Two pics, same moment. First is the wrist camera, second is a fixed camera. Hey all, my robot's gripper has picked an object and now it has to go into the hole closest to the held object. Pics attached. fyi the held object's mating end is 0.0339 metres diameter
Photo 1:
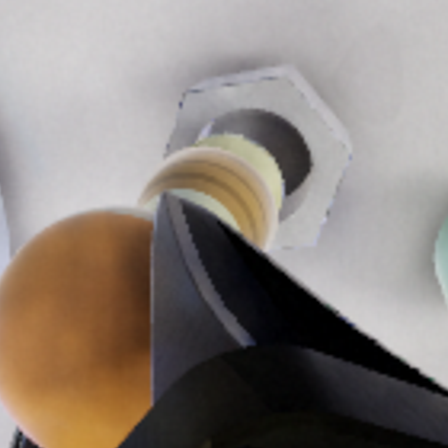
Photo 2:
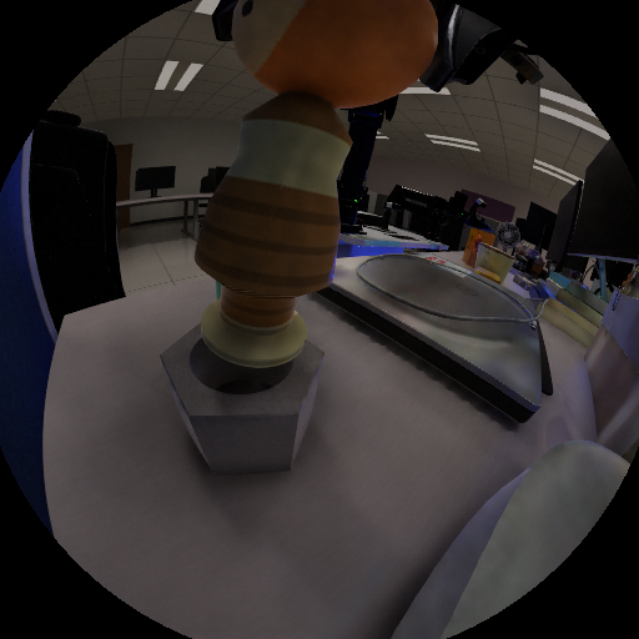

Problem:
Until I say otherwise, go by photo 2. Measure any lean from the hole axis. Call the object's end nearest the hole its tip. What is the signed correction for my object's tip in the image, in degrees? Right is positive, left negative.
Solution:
6°
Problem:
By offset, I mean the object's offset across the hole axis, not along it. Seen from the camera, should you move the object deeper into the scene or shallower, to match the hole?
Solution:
Deeper
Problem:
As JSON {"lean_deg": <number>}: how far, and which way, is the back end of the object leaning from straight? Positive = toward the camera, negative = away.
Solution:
{"lean_deg": 4}
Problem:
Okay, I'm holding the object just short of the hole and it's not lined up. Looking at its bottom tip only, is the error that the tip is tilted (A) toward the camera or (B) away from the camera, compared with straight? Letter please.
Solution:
B
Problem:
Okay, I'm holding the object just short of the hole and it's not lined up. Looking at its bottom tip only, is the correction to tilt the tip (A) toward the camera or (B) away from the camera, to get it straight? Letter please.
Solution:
A
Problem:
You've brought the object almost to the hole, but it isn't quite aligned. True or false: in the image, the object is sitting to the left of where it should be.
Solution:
False
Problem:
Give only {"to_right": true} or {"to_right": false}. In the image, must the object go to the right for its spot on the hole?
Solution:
{"to_right": false}
